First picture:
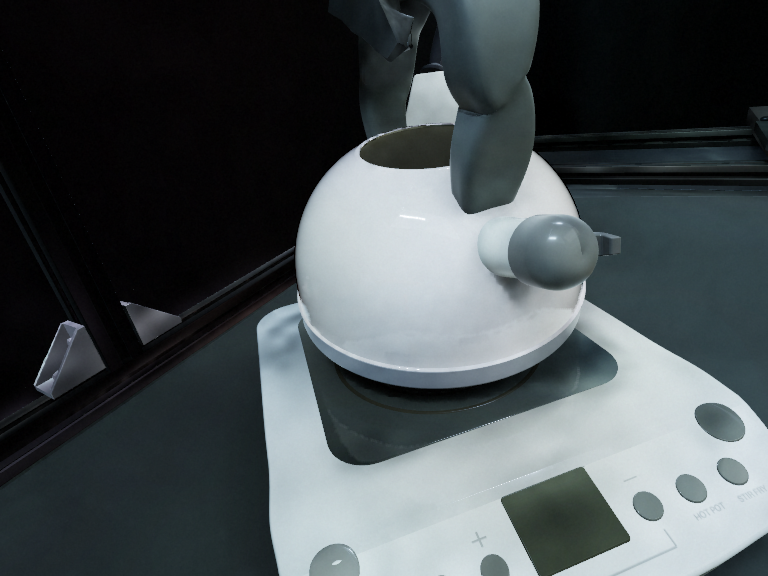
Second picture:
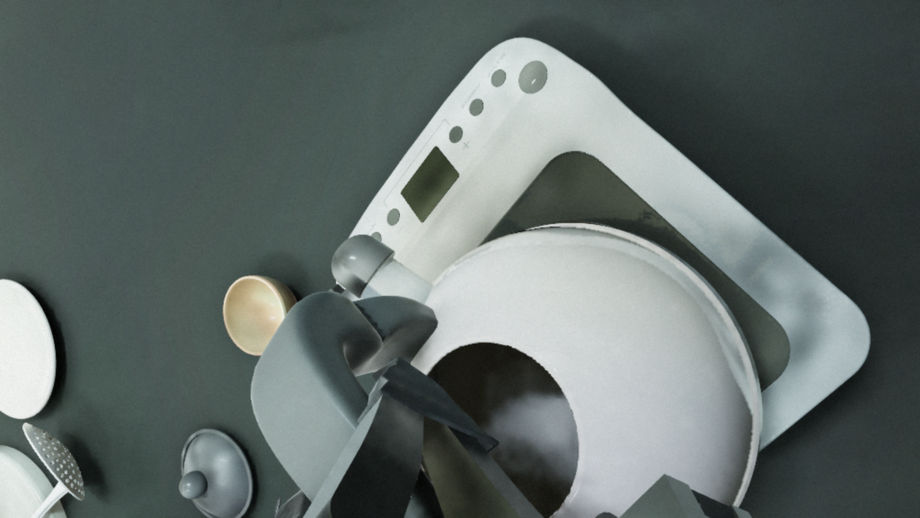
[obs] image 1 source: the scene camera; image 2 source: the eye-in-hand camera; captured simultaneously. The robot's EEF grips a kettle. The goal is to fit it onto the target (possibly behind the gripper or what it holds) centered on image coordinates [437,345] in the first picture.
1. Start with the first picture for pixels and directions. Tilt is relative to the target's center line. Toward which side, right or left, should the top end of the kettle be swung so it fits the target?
left
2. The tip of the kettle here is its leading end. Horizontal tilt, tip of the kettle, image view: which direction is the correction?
Right
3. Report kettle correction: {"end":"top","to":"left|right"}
{"end":"top","to":"left"}
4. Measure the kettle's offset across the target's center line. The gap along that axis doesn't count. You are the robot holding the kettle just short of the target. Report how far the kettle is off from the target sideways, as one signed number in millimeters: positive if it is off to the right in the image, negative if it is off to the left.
+1.7 mm
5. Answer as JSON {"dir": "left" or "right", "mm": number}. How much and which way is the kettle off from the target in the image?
{"dir": "right", "mm": 1.7}
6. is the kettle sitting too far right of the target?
yes
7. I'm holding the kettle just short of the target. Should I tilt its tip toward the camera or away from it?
Toward the camera.
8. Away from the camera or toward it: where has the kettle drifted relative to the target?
Away from it
